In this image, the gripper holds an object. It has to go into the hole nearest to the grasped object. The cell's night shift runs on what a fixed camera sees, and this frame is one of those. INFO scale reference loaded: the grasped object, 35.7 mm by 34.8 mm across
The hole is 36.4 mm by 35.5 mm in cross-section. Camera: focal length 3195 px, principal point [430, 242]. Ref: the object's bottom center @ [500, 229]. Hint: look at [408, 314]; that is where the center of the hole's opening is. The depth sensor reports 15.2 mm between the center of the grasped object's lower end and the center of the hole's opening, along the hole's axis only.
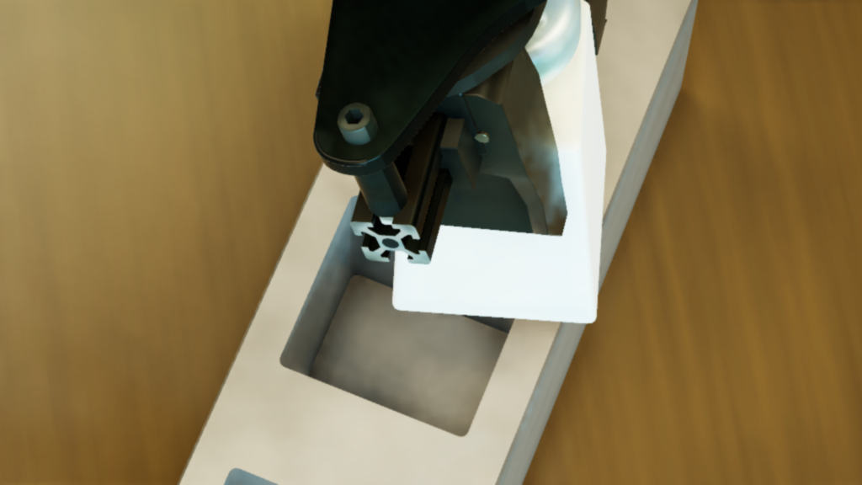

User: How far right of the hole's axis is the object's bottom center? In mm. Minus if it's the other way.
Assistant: 15
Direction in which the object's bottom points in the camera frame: [0.05, 0.47, 0.88]
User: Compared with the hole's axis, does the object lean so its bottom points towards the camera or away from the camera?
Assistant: Towards
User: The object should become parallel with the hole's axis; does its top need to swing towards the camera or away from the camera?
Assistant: Towards
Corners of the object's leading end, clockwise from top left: [408, 135], [607, 144], [596, 326], [391, 316]
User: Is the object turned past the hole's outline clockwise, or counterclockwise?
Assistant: counterclockwise
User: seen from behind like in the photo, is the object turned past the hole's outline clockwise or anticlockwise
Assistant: anticlockwise
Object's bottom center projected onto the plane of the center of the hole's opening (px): [497, 265]
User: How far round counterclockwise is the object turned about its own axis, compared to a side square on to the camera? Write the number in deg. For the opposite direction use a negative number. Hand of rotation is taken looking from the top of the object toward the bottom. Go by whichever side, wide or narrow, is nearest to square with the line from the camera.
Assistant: -7
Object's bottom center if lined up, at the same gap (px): [409, 278]
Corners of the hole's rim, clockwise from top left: [352, 194], [538, 261], [465, 438], [275, 368]
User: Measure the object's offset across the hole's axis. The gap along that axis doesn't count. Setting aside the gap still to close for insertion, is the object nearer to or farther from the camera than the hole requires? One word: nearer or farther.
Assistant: farther
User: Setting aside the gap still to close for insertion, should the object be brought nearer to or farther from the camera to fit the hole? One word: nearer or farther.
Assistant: nearer
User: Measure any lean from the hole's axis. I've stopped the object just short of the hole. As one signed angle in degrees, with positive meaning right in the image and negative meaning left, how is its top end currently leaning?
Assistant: -4°
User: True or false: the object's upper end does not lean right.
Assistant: true
